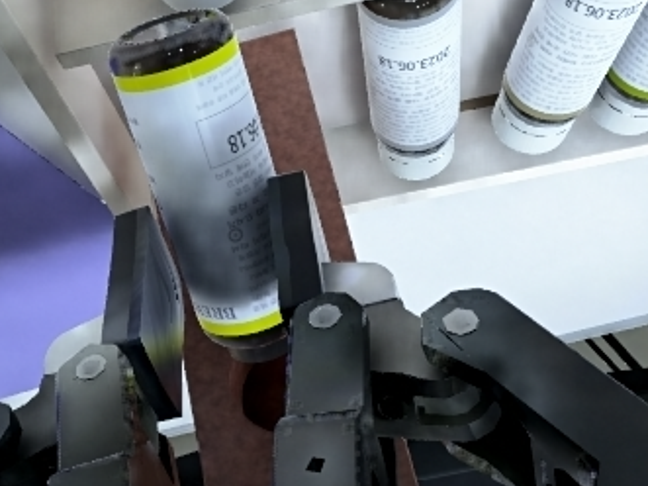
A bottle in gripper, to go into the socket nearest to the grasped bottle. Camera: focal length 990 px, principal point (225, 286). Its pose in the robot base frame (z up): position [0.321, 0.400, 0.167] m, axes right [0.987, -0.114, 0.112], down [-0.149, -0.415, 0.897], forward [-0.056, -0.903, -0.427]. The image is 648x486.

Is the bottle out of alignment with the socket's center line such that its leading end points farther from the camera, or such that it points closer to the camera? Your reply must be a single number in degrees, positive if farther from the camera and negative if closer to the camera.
-36
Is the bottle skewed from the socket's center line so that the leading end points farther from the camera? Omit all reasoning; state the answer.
No
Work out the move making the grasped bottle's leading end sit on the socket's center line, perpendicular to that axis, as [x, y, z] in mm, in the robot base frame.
[3.3, 0.2, 5.3]
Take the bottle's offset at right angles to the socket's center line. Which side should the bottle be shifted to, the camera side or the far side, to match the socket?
The camera side, 6 mm.
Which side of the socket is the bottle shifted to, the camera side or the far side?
The far side, 6 mm.
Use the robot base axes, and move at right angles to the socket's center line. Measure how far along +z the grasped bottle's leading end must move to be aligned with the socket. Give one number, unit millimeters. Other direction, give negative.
+5
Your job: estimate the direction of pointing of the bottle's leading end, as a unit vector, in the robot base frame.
[0.13, -0.80, 0.59]
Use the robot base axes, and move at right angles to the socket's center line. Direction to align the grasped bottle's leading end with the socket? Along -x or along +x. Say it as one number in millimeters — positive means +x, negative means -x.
+3
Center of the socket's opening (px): (289, 374)
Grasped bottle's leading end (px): (265, 340)
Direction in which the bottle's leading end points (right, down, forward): [0.28, 0.84, 0.46]
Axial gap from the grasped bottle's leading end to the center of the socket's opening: 9 mm
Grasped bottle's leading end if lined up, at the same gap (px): (283, 361)
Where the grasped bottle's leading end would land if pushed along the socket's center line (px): (271, 354)
